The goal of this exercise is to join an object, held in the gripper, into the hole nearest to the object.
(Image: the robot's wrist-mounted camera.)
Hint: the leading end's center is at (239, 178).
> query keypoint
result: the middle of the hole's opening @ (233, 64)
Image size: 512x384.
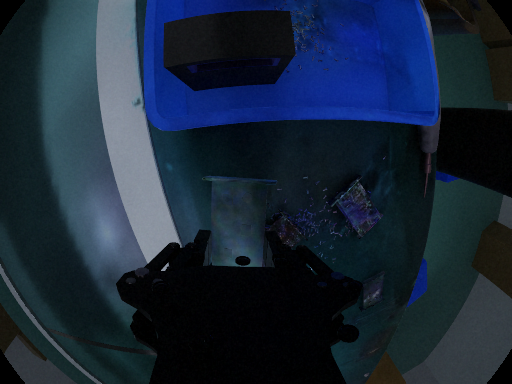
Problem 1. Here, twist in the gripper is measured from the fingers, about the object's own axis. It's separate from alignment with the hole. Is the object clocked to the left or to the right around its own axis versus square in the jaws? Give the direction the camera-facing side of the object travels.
left
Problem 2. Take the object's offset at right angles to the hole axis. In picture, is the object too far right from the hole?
No
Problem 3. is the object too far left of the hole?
yes
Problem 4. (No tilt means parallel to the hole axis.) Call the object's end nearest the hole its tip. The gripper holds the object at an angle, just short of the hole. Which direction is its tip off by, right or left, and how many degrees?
Right, 8 degrees
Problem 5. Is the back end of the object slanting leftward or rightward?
It slants leftward.
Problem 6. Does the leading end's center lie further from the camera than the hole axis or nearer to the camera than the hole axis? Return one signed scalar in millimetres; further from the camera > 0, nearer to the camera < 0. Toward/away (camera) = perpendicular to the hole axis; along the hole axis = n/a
+0.7
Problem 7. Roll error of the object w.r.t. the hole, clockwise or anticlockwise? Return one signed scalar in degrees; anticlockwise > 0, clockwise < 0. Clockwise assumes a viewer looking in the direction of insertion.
+12
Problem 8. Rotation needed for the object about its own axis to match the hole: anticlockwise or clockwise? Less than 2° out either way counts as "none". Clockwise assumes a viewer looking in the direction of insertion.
clockwise
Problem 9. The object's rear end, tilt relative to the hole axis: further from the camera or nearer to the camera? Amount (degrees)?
7° nearer
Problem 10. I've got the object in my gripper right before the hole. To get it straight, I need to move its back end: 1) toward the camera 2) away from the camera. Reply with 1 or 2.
2
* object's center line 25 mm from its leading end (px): (238, 218)
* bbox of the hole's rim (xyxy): [191, 58, 275, 72]
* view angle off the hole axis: 71°
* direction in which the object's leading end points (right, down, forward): [0.05, -0.99, -0.16]
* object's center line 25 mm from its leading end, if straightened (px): (243, 216)
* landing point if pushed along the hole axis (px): (230, 64)
